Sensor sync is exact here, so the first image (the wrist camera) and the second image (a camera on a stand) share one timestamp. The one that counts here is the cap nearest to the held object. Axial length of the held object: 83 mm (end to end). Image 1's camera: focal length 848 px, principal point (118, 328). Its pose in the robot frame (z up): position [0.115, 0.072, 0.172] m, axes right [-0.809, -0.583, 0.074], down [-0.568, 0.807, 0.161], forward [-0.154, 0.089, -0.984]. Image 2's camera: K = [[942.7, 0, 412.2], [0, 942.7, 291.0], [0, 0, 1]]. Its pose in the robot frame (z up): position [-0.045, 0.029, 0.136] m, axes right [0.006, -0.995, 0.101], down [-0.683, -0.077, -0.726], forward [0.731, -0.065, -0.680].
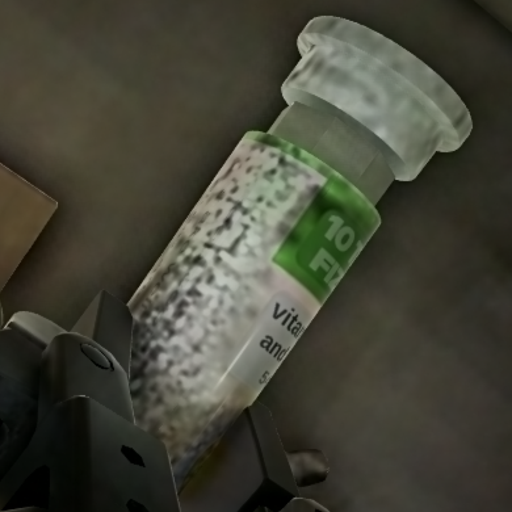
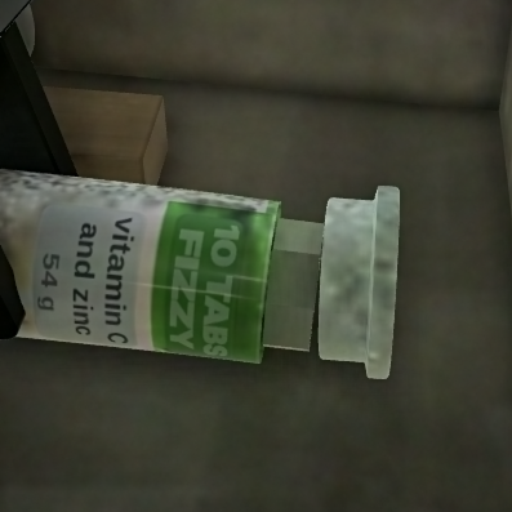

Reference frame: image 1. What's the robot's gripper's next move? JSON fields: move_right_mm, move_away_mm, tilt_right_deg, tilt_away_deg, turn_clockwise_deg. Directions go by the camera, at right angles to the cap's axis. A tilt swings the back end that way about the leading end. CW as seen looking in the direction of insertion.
{"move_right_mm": 0.2, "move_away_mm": -2.3, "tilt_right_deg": -1, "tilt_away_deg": 5, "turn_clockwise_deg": 0}
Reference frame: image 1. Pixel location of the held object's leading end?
(338, 142)
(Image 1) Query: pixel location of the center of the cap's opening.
(346, 134)
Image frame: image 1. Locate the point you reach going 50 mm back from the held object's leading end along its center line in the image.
(176, 368)
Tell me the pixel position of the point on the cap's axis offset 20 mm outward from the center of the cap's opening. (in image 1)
(277, 226)
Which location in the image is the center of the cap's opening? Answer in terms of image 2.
(325, 278)
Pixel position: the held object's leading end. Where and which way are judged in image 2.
(316, 288)
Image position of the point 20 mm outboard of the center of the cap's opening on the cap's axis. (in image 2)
(212, 272)
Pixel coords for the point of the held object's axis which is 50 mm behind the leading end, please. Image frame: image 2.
(30, 255)
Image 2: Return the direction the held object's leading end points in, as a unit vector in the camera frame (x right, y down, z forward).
[0.99, 0.12, 0.10]
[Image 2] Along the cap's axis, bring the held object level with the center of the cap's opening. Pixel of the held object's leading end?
(325, 289)
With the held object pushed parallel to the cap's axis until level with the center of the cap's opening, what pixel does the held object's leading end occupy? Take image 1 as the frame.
(343, 135)
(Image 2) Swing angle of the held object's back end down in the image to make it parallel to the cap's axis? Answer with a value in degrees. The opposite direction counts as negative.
4
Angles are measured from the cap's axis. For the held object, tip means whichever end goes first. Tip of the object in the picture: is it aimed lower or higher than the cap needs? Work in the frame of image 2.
lower
